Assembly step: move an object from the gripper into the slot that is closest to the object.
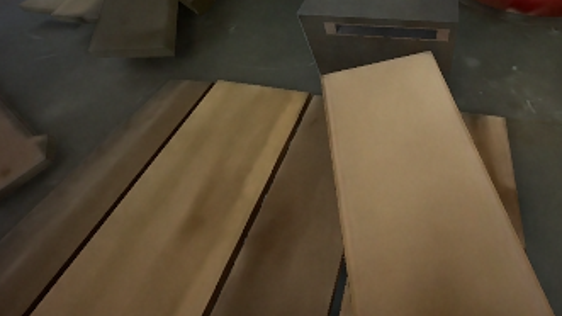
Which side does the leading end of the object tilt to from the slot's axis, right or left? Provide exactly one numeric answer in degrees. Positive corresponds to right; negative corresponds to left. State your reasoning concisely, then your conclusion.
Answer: Leading end at (377, 65)
50 mm back along its center line: (406, 162)
If it were straight, that would be at (352, 162)
The difference has a component of 53.2 px right
At about 2.67 px/mm, that's 53.2 / 2.67 = 19.9 mm
Its back end leans asin(19.9 / 50) = 23° that way, so its leading end points left
So: -23

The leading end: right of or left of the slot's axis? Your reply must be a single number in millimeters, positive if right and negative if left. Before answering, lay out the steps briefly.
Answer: Leading end at (377, 65), slot at (385, 31)
Gap along the axis ≈ 25.9 mm
Pushed straight in, it lands at (385, 32)
Its miss has a component of 0.6 px right
Scale that way ≈ 1.83 px/mm
Offset = 0.6 / 1.83 = 0.3 mm
So: 0.3
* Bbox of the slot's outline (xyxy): [334, 24, 437, 39]
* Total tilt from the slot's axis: 23°
